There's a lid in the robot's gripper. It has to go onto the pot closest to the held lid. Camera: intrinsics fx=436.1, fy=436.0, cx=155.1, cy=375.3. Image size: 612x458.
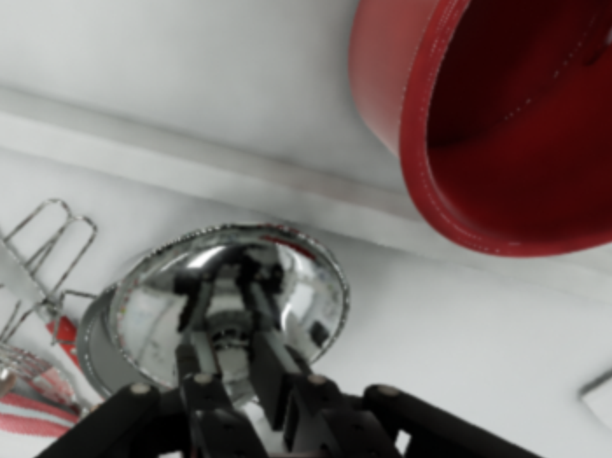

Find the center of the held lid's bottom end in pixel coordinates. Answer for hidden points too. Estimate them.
(226, 324)
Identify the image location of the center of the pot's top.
(176, 359)
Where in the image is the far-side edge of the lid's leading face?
(222, 392)
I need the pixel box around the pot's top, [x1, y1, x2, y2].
[74, 268, 279, 425]
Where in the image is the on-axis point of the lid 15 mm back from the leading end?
(230, 351)
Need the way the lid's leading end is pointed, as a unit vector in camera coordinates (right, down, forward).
[0.00, -0.79, 0.62]
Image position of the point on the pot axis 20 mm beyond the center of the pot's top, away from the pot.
(174, 387)
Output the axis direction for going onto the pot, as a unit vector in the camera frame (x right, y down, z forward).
[0.06, -0.68, 0.73]
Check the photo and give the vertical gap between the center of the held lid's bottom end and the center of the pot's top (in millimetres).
17.5 mm
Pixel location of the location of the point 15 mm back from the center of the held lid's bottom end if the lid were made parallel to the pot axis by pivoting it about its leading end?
(228, 347)
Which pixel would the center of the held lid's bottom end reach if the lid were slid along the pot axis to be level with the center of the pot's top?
(224, 300)
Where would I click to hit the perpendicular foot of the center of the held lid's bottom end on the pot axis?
(175, 384)
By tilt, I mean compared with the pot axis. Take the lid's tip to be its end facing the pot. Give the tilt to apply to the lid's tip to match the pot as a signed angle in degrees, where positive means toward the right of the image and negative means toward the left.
+3°
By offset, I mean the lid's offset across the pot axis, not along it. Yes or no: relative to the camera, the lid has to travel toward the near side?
No
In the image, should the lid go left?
Yes
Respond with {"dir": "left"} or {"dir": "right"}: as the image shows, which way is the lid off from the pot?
{"dir": "right"}
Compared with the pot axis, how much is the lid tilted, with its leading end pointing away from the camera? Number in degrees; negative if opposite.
-9
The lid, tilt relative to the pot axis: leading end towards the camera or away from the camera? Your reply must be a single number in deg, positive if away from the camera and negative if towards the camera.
-9
